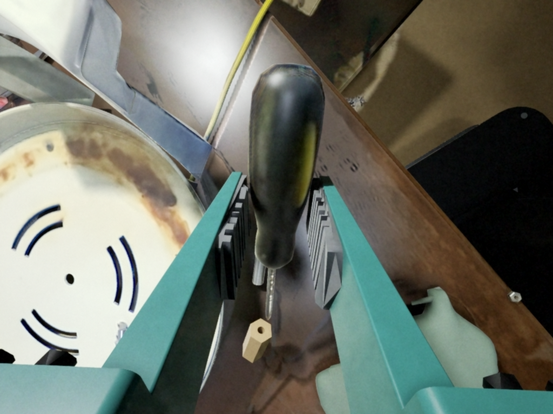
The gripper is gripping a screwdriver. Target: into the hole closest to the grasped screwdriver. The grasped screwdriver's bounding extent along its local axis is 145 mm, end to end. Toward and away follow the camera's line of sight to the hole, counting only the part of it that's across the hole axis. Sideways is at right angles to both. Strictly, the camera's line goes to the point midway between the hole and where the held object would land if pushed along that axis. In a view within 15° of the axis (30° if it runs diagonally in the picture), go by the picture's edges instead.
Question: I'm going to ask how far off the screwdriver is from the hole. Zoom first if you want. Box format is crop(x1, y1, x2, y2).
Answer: crop(220, 270, 320, 370)
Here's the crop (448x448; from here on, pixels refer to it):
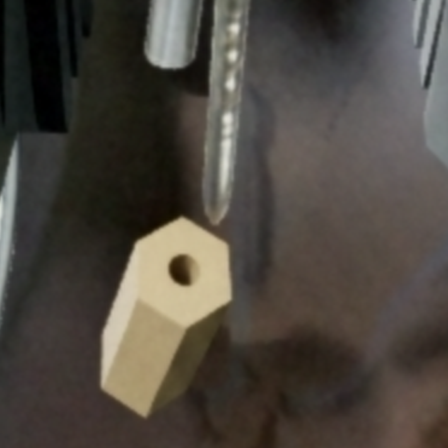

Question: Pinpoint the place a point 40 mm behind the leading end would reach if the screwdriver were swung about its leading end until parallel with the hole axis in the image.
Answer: (285, 59)

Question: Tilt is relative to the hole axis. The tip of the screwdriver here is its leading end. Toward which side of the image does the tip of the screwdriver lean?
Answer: Right

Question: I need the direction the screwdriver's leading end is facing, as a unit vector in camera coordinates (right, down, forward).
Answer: [-0.08, 0.84, 0.54]

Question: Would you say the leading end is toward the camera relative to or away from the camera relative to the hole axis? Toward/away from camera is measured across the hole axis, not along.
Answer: Away

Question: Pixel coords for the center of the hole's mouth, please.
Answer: (184, 270)

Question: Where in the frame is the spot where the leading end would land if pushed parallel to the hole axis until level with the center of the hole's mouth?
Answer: (198, 257)

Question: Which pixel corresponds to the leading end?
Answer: (214, 220)
